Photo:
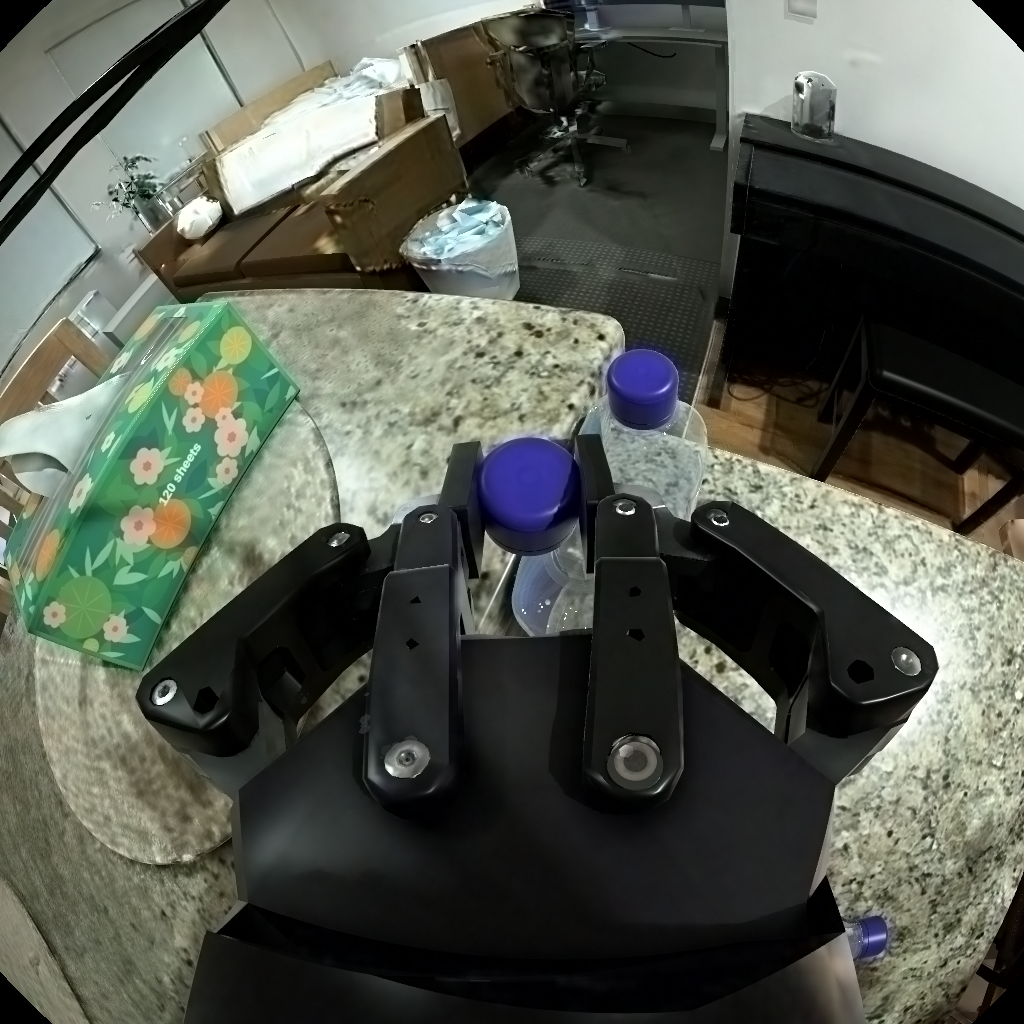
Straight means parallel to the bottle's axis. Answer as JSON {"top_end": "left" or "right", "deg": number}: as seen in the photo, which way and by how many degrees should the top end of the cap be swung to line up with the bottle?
{"top_end": "left", "deg": 9.6}
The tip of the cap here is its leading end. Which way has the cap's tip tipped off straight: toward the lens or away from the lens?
Away from the lens, by 2.4°.
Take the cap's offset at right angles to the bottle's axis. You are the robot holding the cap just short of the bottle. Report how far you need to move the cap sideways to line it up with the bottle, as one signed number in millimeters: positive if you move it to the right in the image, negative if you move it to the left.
+14 mm
